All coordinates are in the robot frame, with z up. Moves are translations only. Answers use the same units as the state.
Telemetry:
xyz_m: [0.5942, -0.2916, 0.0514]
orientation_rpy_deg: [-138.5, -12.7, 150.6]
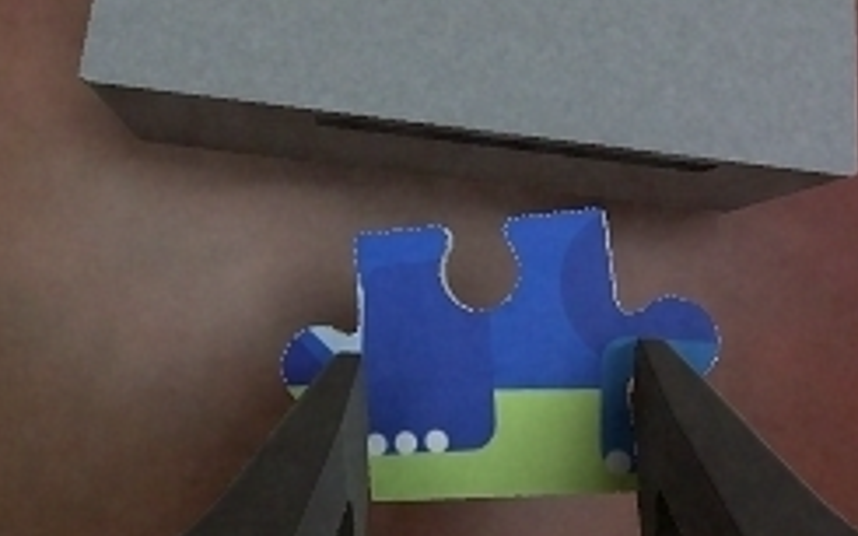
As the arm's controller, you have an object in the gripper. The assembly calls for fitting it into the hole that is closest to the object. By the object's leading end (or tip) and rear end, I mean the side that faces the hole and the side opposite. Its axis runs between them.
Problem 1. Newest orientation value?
[-138.5, -12.7, 150.6]
